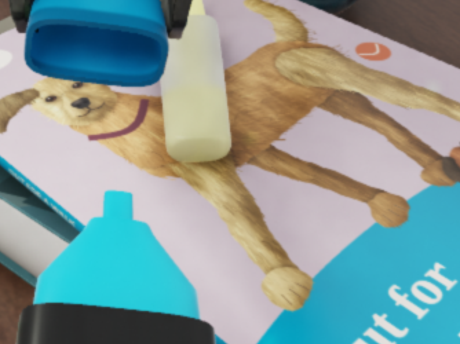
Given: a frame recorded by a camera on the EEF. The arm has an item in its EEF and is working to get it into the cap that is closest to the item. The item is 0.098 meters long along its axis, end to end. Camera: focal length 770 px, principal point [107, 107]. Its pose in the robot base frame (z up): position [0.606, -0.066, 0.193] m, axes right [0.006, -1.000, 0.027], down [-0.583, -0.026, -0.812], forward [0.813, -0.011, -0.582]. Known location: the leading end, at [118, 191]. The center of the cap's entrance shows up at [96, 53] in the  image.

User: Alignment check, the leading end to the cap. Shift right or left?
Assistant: Left

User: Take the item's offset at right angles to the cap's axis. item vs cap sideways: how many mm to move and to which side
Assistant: 4 mm, left

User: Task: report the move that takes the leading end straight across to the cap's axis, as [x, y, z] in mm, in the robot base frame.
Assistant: [-0.1, 4.3, 7.6]
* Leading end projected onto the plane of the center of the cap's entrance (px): [117, 87]

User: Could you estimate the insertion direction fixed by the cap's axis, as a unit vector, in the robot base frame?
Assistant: [1.00, 0.00, 0.02]

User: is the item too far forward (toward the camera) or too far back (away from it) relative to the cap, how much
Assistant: too far back, 8 mm

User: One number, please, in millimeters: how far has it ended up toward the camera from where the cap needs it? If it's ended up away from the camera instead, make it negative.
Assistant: -8 mm

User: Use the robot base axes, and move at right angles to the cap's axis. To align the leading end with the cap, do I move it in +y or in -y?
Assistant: +y

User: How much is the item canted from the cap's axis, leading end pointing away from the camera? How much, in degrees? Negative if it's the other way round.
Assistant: -8.1

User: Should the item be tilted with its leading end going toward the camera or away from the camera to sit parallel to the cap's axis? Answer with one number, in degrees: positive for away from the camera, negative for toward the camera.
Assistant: +8.1
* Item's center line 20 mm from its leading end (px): [115, 299]
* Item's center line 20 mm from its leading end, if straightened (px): [119, 287]
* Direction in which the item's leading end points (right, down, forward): [0.03, -0.70, 0.71]
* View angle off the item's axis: 50.9 deg
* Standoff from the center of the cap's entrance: 29 mm

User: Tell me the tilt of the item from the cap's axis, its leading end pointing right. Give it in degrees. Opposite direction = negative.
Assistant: +1.1

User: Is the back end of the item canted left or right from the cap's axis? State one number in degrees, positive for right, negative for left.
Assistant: -1.1
